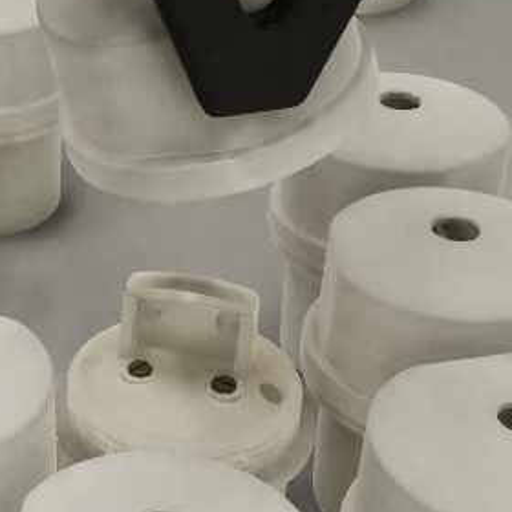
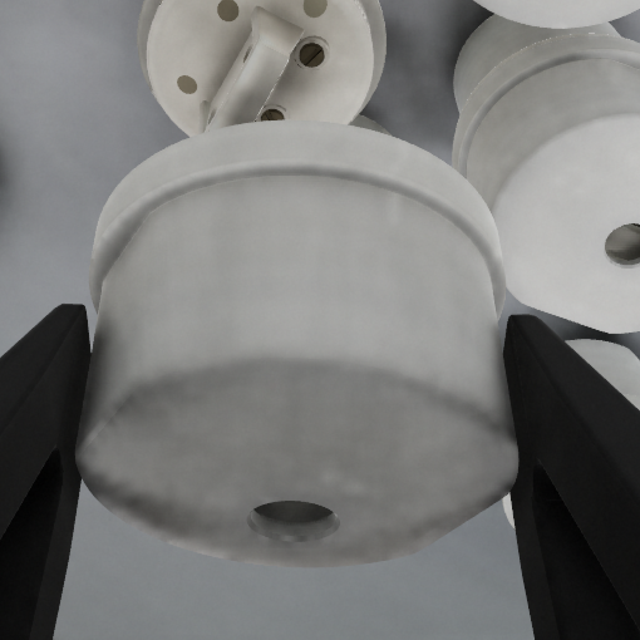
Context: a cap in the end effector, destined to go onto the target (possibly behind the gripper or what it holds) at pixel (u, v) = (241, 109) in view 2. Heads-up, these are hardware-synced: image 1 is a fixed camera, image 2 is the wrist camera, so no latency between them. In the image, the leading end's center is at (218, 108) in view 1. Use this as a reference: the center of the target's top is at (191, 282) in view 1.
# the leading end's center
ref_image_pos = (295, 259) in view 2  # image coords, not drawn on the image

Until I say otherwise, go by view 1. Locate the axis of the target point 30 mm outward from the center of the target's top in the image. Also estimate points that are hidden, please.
(199, 134)

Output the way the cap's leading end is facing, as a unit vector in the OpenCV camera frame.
[0.32, 0.79, 0.53]

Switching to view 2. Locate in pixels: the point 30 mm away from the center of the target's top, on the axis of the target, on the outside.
(227, 214)

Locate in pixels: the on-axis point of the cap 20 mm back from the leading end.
(294, 412)

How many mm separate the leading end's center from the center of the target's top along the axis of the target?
39.5 mm

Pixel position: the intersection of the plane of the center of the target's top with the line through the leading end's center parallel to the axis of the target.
(297, 109)

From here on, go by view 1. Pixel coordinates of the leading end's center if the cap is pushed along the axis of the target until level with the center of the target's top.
(205, 311)

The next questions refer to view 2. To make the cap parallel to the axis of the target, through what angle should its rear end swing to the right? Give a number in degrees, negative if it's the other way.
-1

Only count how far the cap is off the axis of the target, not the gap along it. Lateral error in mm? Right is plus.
9.3 mm

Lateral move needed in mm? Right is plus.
-9.3 mm

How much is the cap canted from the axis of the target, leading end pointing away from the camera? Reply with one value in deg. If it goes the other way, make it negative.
-16
